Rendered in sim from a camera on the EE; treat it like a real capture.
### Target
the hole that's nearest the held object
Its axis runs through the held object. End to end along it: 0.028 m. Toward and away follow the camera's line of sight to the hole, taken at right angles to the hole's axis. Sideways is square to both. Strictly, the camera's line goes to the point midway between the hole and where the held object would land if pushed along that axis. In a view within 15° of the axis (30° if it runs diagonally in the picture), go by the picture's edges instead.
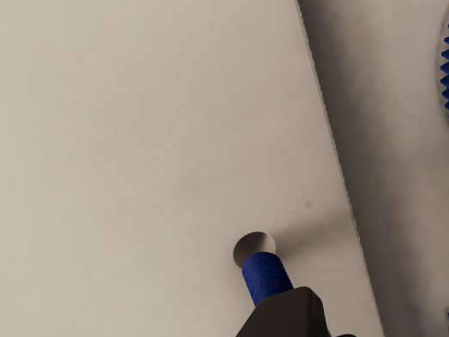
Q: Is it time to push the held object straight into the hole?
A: Not yet. Swing the held object's rear end 3° to the right and 2° nearer to the camera, pivoting on its leading end. Then push it straight in.

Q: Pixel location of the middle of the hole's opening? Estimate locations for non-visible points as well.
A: (254, 251)

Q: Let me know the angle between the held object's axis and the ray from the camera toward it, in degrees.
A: 39°

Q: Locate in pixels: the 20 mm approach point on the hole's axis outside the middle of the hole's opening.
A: (285, 307)

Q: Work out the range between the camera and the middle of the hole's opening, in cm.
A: 16.8 cm

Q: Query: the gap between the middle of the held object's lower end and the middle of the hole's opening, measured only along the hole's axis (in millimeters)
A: 5 mm

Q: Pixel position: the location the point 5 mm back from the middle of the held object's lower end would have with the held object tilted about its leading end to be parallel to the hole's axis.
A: (268, 280)

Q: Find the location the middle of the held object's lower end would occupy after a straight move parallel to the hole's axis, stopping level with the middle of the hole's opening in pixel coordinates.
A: (254, 254)
